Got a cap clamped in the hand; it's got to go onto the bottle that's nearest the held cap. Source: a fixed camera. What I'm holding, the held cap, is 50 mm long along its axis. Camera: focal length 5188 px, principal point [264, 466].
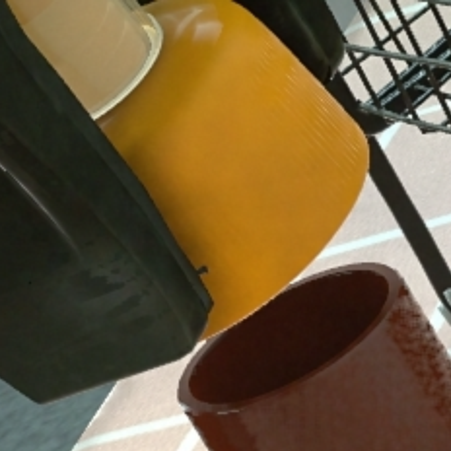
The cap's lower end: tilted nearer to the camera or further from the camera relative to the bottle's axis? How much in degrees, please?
5° further
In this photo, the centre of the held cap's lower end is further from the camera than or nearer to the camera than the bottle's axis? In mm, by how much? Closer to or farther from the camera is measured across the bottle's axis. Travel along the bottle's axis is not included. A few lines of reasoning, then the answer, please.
Lower end at [233, 239], bottle at [288, 335]
Gap along the axis ≈ 11.2 mm
Pushed straight on, it lands at [288, 334]
Its miss has a component of 1.9 px further from the camera
Scale that way ≈ 3.81 px/mm
Offset = 1.9 / 3.81 = 0.5 mm
So: 0.5 mm further
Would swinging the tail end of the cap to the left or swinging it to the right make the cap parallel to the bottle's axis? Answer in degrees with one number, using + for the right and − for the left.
8
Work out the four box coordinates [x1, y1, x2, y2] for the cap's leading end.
[96, 121, 371, 360]
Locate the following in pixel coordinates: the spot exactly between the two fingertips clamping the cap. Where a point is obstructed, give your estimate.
[202, 218]
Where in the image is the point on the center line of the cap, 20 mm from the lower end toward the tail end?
[111, 89]
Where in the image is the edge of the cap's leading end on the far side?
[196, 179]
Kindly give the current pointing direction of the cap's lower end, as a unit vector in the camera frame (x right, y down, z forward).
[0.57, 0.68, 0.46]
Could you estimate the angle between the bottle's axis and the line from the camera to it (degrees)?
68
